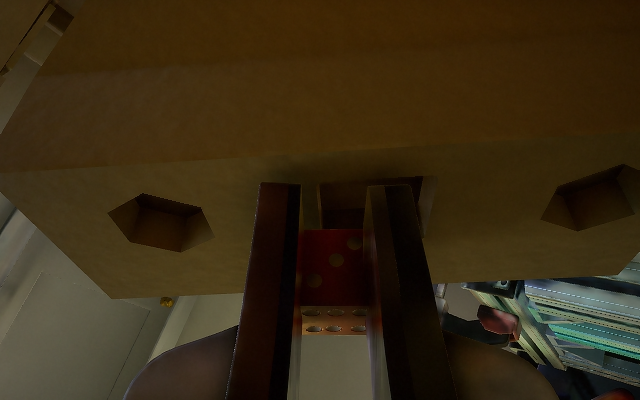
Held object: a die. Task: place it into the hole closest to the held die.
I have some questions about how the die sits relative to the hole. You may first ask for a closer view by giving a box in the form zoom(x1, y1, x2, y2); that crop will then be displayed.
zoom(180, 50, 490, 360)
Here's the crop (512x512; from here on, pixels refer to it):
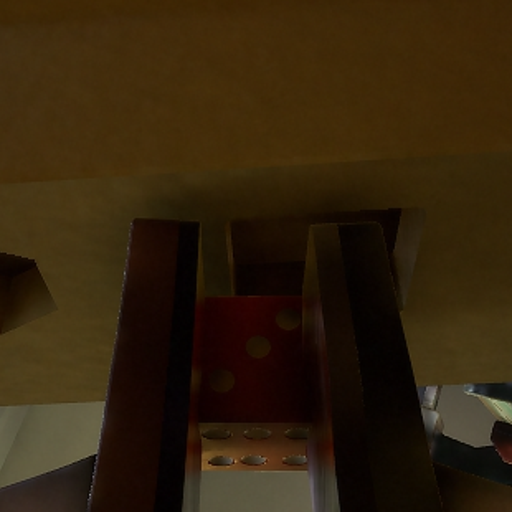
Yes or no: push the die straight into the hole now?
No. Twist the die 2° counterclockwise, as seen from its tail end. Shift the die 8.1 mm right and 5.2 mm toward the camera. Then slide it straight in.
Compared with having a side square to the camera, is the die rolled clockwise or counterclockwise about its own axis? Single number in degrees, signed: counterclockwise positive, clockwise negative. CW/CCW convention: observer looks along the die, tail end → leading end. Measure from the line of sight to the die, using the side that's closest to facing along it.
1
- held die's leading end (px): (253, 327)
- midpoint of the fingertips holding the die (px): (256, 292)
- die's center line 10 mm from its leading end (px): (253, 408)
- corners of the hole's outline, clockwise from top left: (220, 219), (427, 206), (406, 313), (235, 322)
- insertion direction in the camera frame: [-0.01, -0.80, 0.61]
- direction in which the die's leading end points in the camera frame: [0.02, -0.80, 0.60]
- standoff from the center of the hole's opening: 3.6 mm
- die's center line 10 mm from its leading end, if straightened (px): (256, 408)
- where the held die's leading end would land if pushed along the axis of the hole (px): (252, 300)
